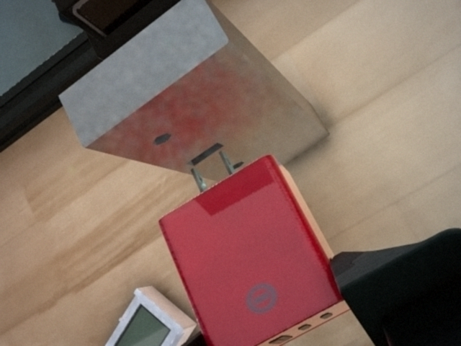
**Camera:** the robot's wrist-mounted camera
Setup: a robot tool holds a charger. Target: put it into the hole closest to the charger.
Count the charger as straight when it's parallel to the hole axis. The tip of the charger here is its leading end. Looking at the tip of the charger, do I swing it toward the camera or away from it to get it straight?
Toward

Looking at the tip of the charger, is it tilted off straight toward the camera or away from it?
Away

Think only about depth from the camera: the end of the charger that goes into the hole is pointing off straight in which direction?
Away from the camera

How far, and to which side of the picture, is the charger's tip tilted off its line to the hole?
3° to the right
